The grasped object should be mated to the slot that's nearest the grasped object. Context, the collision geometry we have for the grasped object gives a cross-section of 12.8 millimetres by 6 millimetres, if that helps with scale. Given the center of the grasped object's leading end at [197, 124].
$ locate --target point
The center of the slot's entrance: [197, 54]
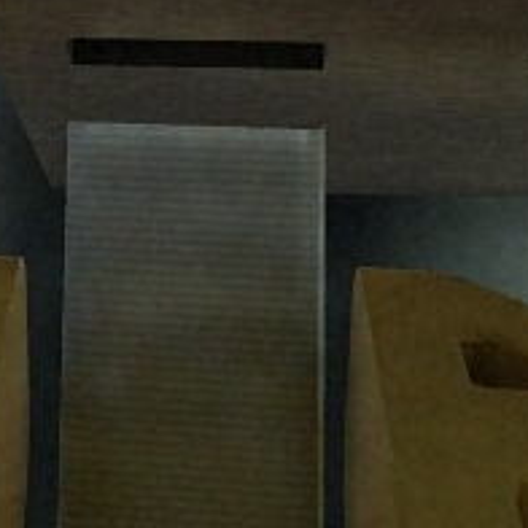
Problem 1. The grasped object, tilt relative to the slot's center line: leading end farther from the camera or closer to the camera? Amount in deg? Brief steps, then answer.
If it were straight, the grasped object would be seen about 80° from end-on
It's seen about 92° from end-on
Its rear end leans 92 - 80 = 12° farther from the camera, so its leading end points closer to the camera
Answer: closer, 12 deg

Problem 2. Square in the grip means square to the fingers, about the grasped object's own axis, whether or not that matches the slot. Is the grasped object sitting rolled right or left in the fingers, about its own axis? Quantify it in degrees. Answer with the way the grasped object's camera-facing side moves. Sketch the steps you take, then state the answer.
Across its leading end, its midline runs from [76, 120] to [321, 128]
Square in the fingers, that would run from [74, 120] to [321, 127]
So it's rolled about 7° left
Answer: left, 7 deg

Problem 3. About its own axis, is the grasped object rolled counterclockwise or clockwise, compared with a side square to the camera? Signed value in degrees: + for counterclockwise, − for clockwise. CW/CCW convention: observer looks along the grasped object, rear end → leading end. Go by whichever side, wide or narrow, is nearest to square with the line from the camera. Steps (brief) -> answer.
Across its leading end, its midline runs from [76, 120] to [321, 128]
Square to the camera, that would run from [74, 120] to [321, 127]
So it's rolled about 7° counterclockwise
Answer: 7

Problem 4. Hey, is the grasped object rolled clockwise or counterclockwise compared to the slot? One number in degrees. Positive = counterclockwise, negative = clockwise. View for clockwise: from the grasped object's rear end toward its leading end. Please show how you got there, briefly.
Across its leading end, its midline runs from [76, 120] to [321, 128]
Matched to the slot, that would run from [74, 120] to [321, 127]
So it's rolled about 7° counterclockwise
Answer: 7
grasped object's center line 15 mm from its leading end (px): [193, 430]
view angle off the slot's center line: 78 deg
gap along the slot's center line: 3.5 mm
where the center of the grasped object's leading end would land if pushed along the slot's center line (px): [198, 56]
